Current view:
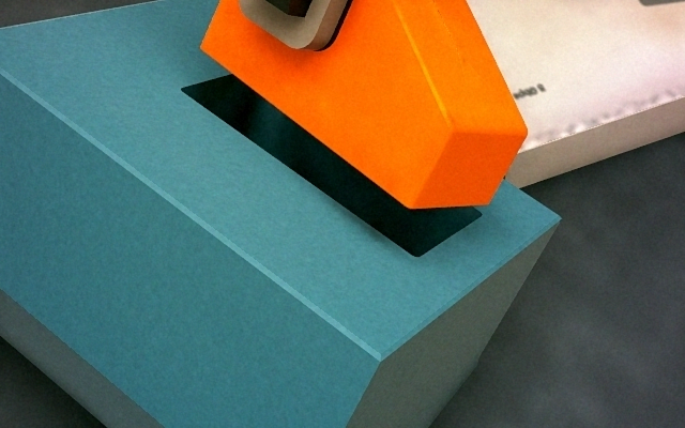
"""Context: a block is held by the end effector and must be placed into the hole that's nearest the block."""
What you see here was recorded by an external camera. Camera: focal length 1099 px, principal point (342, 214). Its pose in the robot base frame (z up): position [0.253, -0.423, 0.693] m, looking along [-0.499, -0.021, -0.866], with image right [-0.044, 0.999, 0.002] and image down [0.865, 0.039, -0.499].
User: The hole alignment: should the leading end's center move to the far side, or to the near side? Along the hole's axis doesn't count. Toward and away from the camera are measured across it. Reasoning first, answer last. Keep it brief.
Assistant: Leading end at (341, 126), hole at (333, 152)
Gap along the axis ≈ 10.1 mm
Pushed straight in, it lands at (324, 164)
Its miss has a component of 14.5 px to the near side
Scale that way ≈ 2.09 px/mm
Offset = 14.5 / 2.09 = 6.9 mm
Answer: far side
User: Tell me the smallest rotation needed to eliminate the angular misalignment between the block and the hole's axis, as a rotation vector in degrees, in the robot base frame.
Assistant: [5, 8, -1]
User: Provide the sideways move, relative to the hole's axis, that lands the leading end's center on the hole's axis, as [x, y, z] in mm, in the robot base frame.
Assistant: [-5.6, 1.7, -3.8]
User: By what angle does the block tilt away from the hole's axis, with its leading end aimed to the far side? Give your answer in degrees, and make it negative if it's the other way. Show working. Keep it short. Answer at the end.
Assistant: Leading end at (341, 126)
20 mm back along its center line: (383, 42)
If it were straight, that would be at (378, 44)
The difference has a component of 5.6 px to the far side
At about 1.76 px/mm, that's 5.6 / 1.76 = 3.2 mm
Its tail end leans asin(3.2 / 20) = 9° that way, so its leading end points to the near side
Answer: -9
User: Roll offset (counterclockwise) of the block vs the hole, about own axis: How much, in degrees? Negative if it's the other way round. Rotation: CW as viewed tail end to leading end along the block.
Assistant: -11
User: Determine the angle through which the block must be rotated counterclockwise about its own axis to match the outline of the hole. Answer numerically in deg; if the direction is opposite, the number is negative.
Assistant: 11
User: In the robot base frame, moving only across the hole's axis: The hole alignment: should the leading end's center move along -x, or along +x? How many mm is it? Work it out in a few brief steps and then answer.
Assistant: Move right ≈ 0.7 mm, along [0.30, 0.93, -0.23]
Move to the far side ≈ 6.9 mm, along [-0.84, 0.14, -0.52]
x: 0.7 × 0.3 + 6.9 × -0.84 = -5.6 mm
Answer: -x, 5.6 mm
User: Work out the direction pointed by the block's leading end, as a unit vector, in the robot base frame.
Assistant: [0.57, -0.40, -0.72]
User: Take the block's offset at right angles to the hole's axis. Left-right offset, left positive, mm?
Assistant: 0.7 mm
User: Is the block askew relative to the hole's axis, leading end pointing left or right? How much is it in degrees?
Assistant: left, 2°
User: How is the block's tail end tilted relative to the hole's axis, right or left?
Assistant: right
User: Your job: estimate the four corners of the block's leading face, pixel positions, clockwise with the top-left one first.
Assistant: (197, 47), (288, 59), (489, 206), (408, 211)
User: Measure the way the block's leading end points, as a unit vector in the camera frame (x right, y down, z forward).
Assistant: [-0.43, 0.83, 0.35]
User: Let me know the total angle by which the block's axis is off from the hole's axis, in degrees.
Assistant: 9°
